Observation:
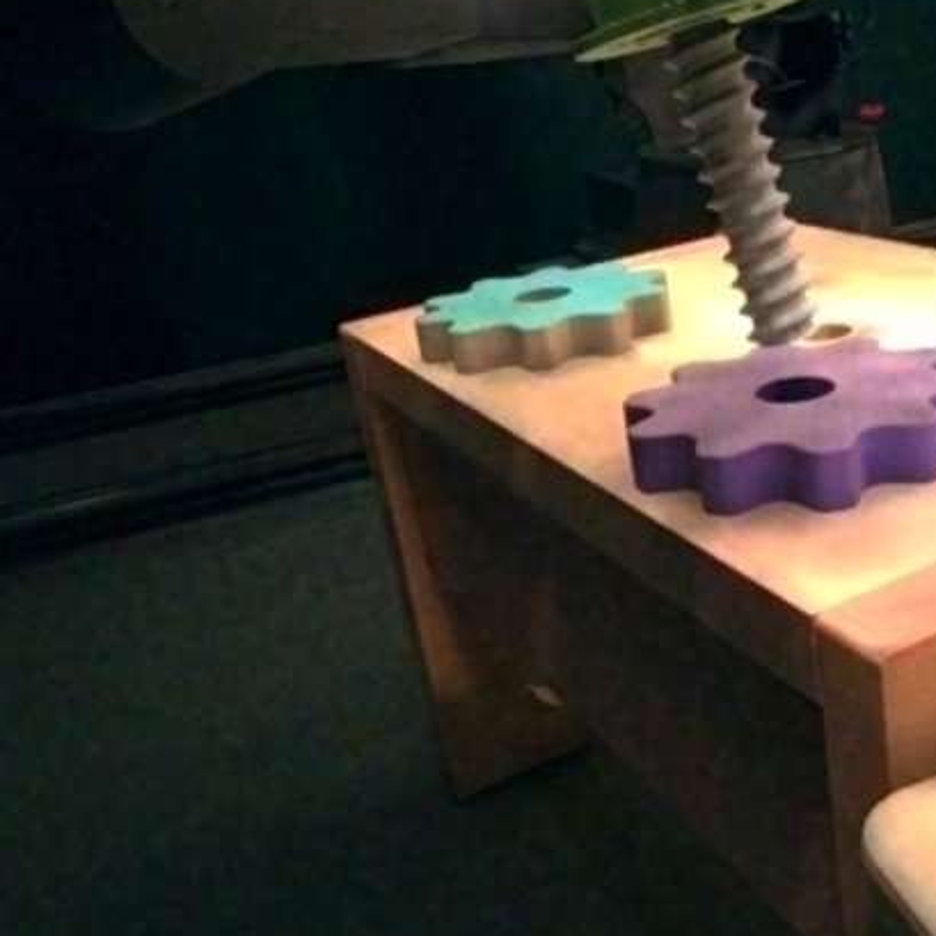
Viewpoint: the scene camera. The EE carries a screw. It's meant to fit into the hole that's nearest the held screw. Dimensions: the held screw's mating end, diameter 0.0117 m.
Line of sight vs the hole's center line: 72°
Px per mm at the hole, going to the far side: 2.1
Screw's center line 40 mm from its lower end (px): (706, 67)

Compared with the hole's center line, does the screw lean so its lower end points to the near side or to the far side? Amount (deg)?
Near side, 7°
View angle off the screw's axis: 81°
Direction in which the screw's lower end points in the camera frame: [0.28, 0.93, 0.24]
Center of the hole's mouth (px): (794, 389)

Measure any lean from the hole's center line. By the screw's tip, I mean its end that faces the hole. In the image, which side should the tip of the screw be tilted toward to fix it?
Left

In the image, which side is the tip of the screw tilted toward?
Right

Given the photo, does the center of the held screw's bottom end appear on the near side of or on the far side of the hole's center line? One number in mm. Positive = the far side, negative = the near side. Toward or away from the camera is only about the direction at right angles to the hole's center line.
-0.3
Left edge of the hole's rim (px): (754, 393)
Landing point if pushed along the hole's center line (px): (791, 389)
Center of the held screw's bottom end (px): (785, 339)
